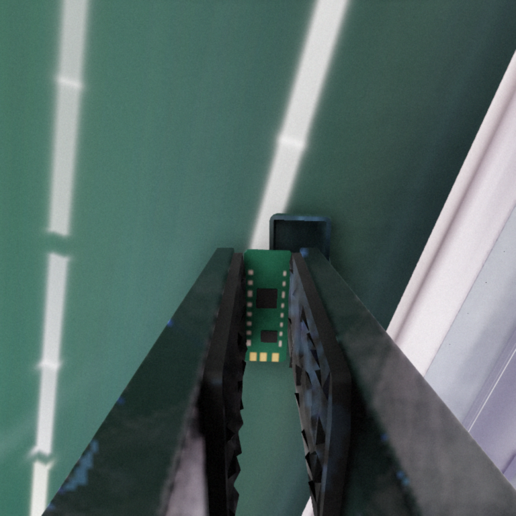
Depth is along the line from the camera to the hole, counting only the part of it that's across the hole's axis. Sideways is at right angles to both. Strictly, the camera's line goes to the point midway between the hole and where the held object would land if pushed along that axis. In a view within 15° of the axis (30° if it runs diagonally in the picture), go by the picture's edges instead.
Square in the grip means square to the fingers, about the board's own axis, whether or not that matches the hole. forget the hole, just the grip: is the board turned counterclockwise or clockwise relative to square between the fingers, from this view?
clockwise

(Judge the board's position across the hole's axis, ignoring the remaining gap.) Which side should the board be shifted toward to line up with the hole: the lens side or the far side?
the lens side

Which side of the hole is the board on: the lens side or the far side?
the far side

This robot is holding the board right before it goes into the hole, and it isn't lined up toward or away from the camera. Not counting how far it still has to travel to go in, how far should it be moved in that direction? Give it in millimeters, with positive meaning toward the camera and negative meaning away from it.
+6 mm

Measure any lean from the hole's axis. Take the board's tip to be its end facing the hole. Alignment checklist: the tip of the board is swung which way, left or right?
left

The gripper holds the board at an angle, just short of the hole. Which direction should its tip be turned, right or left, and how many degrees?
Right, 13 degrees

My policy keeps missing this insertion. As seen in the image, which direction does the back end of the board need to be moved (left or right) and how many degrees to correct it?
Left, 13 degrees

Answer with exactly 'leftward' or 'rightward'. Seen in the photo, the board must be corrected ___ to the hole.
rightward
